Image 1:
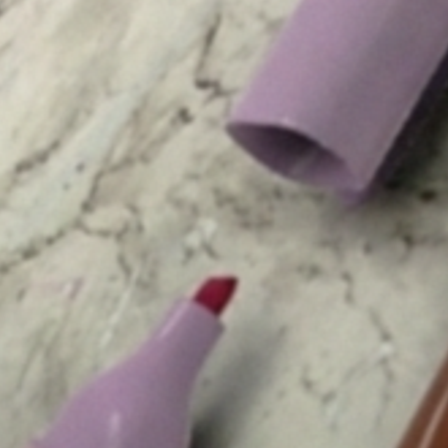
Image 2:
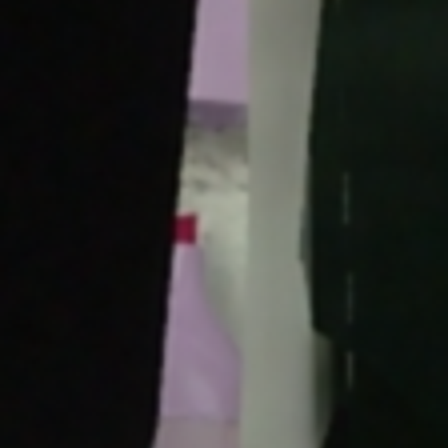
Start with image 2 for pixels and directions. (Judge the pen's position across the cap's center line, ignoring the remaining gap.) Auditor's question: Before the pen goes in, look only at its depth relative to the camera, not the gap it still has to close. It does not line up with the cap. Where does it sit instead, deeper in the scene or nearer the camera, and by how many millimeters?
Deeper in the scene, 2.3 mm
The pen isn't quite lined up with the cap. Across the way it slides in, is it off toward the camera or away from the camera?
away
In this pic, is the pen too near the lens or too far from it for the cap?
Too far
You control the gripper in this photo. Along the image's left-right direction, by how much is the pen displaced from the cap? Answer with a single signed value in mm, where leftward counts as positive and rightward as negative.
+4.1 mm
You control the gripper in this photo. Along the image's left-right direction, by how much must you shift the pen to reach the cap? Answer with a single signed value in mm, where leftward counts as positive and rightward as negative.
-4.1 mm
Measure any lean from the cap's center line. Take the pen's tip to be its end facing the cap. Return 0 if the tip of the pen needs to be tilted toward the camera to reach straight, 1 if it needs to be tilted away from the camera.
0
